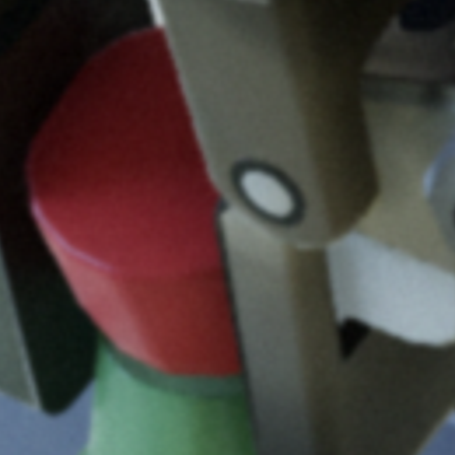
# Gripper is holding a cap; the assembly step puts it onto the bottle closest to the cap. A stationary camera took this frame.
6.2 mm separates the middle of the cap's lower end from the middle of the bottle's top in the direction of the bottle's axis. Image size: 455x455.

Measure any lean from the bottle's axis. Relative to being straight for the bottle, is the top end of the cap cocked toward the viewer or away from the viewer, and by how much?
Toward the viewer, 19°
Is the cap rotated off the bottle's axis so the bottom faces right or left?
right
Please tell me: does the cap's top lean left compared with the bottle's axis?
yes
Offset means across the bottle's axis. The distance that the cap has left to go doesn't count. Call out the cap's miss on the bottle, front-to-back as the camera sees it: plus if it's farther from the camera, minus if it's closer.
+1.6 mm
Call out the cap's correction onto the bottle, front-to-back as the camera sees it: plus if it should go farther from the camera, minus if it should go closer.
-1.6 mm
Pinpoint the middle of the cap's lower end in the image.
(225, 251)
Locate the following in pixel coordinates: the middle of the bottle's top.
(211, 326)
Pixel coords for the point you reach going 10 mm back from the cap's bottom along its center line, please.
(194, 179)
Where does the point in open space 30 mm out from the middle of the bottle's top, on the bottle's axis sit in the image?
(201, 1)
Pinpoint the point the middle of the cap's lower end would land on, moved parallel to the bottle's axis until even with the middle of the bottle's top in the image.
(227, 314)
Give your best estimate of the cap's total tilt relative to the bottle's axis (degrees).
23°
